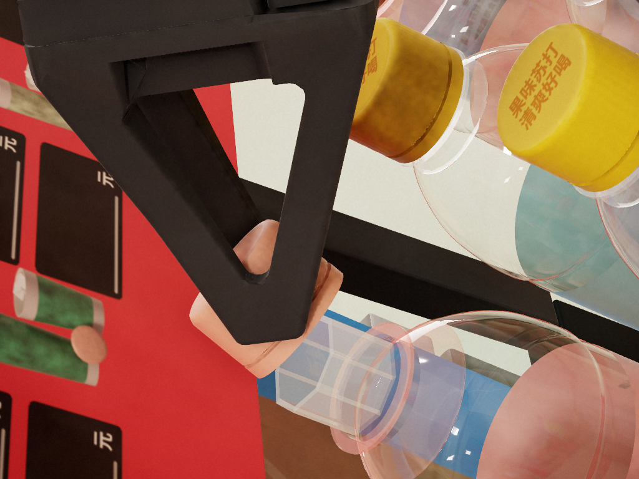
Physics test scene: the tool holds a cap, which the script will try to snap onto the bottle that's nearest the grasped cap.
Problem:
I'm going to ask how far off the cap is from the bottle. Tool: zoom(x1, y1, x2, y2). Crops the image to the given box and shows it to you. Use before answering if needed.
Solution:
zoom(180, 200, 450, 470)
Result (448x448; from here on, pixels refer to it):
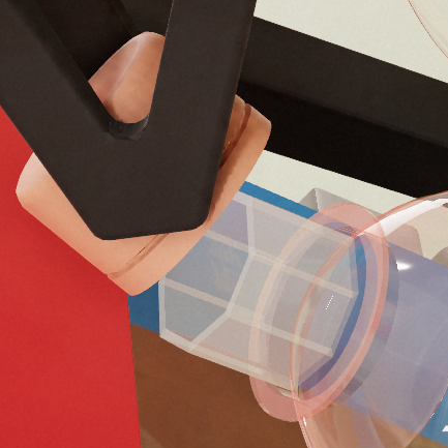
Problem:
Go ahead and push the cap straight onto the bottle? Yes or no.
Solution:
No. Swing the cap's rear end 17° down in the image and 16° closer to the camera, pivoting on its leading end. Move the cap 7.3 mm down in the image and 7.0 mm farther from the camera. Then push it straight on.
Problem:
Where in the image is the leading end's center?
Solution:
(198, 207)
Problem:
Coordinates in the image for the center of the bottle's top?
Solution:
(205, 267)
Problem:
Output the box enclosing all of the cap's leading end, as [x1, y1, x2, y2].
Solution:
[127, 120, 271, 295]
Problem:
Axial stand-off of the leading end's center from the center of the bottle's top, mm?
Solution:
8.0 mm
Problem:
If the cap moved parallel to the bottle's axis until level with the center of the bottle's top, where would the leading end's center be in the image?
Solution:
(247, 226)
